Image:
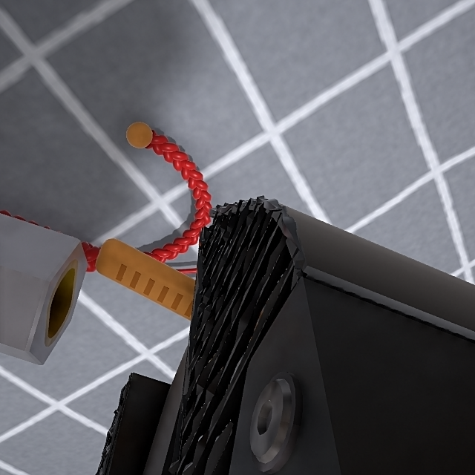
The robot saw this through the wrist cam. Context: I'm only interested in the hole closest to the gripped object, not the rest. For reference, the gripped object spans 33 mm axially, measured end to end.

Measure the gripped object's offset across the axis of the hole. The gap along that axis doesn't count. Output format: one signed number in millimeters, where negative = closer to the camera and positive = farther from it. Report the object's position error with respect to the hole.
3

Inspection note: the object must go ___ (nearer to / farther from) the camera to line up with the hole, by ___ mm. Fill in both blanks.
Nearer to, 3 mm

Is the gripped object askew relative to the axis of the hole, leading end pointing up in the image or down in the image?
up

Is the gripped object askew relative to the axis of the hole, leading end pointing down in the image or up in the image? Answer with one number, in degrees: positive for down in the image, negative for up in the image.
-9

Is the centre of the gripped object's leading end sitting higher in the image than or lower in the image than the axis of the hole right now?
higher

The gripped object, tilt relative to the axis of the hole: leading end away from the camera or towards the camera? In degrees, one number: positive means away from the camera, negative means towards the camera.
-3

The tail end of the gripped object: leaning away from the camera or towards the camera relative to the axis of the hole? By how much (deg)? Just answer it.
away, 3 deg
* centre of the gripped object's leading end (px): [99, 252]
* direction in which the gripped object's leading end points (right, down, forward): [-0.88, -0.47, -0.04]
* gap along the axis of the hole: 2 mm
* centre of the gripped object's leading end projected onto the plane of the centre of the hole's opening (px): [87, 248]
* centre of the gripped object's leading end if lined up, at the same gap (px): [74, 307]
